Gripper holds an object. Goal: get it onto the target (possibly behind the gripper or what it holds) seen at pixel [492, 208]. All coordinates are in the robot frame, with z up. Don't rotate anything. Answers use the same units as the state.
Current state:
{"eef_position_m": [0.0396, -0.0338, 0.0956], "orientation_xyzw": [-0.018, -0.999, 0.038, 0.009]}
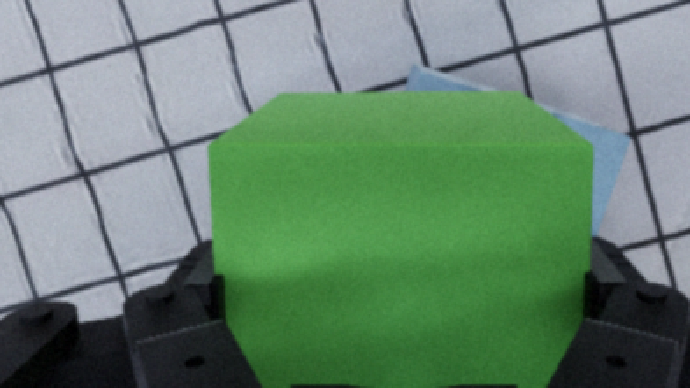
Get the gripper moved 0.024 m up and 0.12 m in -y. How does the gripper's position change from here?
[0.0000, -0.1200, 0.0240]
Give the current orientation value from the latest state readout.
[-0.018, -0.999, 0.038, 0.009]
